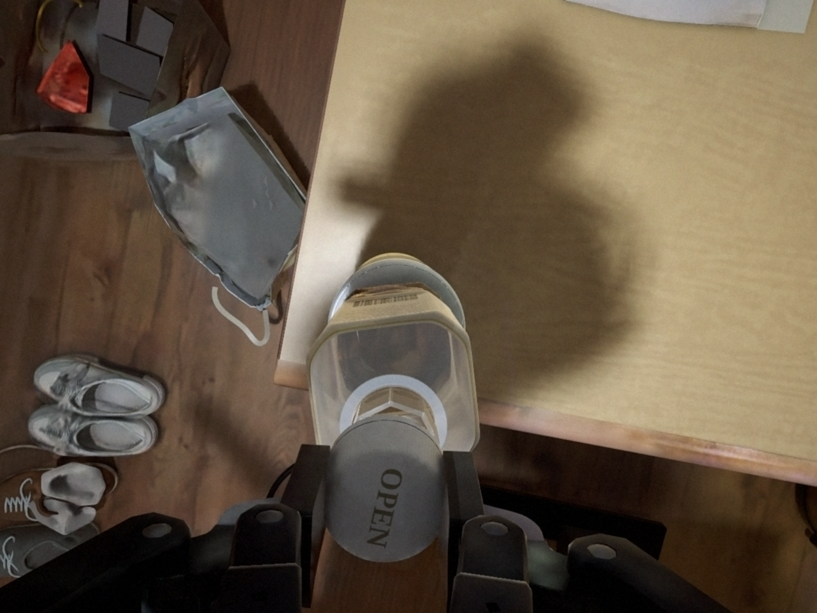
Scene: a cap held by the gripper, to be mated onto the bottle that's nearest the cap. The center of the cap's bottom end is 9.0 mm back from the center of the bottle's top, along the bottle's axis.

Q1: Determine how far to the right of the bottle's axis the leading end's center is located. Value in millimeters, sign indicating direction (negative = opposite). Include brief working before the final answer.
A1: Leading end at x=385, y=469, bottle at x=392, y=447
Gap along the axis ≈ 9.0 mm
Pushed straight on, it lands at x=386, y=458
Its miss has a component of 5.8 px left
Scale that way ≈ 3.62 px/mm
Offset = 5.8 / 3.62 = 1.6 mm
=> -1.6
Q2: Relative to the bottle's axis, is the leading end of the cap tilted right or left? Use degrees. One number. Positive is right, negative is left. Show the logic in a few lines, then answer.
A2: Leading end at x=385, y=469
20 mm back along its center line: x=384, y=506
If it were straight, that would be at x=384, y=498
The difference has a component of 0.1 px left
At about 4.27 px/mm, that's 0.1 / 4.27 = 0.0 mm
Its tail end leans asin(0.0 / 20) = 0° that way
=> 0
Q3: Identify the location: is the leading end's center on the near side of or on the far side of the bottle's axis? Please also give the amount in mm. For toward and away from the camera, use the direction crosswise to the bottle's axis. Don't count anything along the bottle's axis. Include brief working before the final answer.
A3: Leading end at x=385, y=469, bottle at x=392, y=447
Gap along the axis ≈ 9.0 mm
Pushed straight on, it lands at x=386, y=458
Its miss has a component of 11.3 px to the far side
Scale that way ≈ 3.52 px/mm
Offset = 11.3 / 3.52 = 3.2 mm
=> far side, 3.2 mm
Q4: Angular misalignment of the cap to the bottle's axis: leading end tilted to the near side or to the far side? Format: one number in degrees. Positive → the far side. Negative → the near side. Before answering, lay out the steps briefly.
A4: If it were straight, the cap would be seen about 20° from end-on
It's seen about 25° from end-on
Its tail end leans 25 - 20 = 5° to the far side, so its leading end points to the near side
=> -5
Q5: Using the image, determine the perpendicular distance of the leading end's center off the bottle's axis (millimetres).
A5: 3.6 mm
